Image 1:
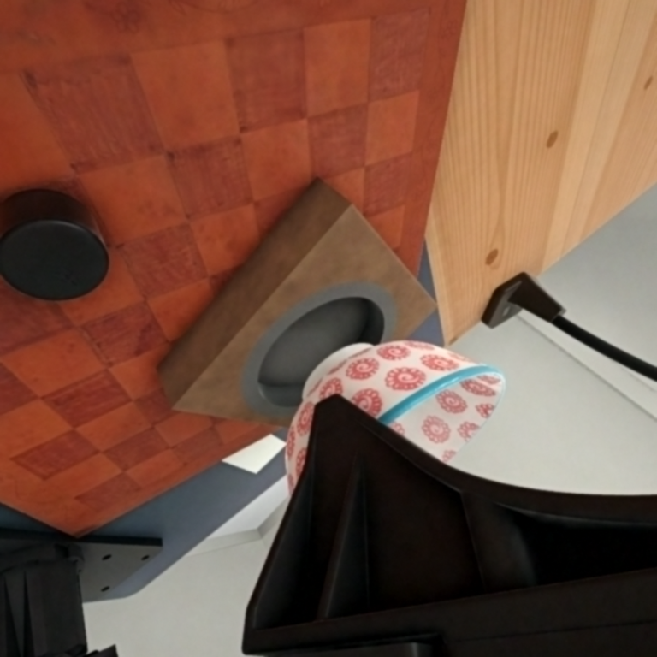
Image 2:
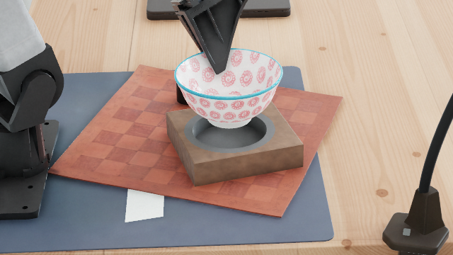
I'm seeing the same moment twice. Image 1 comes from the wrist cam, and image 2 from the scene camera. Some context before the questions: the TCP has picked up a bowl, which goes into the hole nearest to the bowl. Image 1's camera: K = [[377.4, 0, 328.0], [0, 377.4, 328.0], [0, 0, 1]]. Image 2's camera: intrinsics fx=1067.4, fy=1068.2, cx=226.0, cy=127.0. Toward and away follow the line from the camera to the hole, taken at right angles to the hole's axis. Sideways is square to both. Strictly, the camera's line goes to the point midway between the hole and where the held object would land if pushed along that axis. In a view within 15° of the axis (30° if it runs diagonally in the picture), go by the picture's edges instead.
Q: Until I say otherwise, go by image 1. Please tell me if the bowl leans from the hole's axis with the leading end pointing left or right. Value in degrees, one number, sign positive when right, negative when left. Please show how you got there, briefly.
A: Leading end at (341,376)
20 mm back along its center line: (361,402)
If it were straight, that would be at (361,402)
The difference has a component of 0.3 px left
At about 1.89 px/mm, that's 0.3 / 1.89 = 0.2 mm
Its back end leans asin(0.2 / 20) = 1° that way, so its leading end points right
=> +1
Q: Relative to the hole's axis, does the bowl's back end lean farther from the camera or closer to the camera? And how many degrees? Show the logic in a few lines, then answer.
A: Leading end at (341,376)
20 mm back along its center line: (361,402)
If it were straight, that would be at (361,402)
The difference has a component of 0.0 px farther from the camera
At about 0.8 px/mm, that's 0.0 / 0.8 = 0.0 mm
Its back end leans asin(0.0 / 20) = 0° that way
=> 0°
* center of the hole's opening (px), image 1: (325,356)
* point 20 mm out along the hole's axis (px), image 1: (344,380)
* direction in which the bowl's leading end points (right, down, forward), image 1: [-0.51, -0.63, 0.59]
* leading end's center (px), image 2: (229,117)
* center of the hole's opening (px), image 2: (229,129)
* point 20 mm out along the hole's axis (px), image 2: (229,114)
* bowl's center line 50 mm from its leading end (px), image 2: (228,78)
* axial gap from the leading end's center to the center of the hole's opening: 15.9 mm
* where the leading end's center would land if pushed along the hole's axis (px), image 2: (229,130)
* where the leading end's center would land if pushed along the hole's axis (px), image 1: (326,357)
